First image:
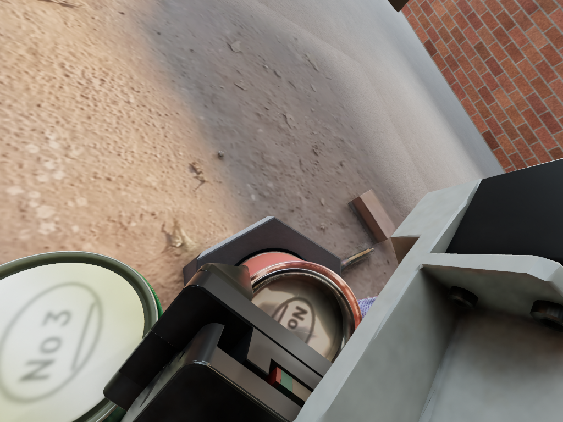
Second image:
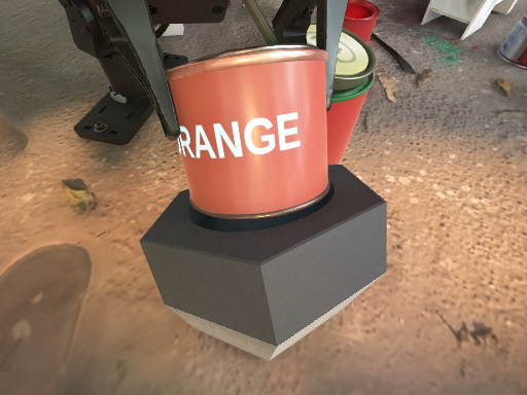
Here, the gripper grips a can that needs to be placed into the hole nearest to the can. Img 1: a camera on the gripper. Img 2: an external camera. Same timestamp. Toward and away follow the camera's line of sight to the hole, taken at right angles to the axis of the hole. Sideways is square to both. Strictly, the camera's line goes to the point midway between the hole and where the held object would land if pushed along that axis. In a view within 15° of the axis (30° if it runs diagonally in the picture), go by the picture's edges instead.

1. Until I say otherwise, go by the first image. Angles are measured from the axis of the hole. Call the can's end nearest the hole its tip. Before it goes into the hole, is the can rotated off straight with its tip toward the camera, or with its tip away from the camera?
It's rotated with its tip away from the camera.
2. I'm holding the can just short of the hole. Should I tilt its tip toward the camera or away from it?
Toward the camera.
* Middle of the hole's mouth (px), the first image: (272, 301)
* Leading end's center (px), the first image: (272, 302)
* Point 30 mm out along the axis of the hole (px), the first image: (279, 316)
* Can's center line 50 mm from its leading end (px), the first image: (286, 327)
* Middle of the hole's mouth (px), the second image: (259, 194)
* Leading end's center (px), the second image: (259, 187)
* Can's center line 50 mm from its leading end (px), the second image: (248, 96)
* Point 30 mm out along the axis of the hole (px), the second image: (250, 144)
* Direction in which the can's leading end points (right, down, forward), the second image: [0.11, 0.92, 0.38]
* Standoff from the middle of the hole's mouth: 4.3 mm
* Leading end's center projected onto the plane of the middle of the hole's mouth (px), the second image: (260, 194)
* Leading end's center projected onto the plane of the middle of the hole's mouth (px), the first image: (271, 301)
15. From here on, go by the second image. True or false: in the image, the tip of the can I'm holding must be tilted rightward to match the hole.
True
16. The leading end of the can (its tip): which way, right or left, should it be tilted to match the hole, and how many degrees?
Right, 3°
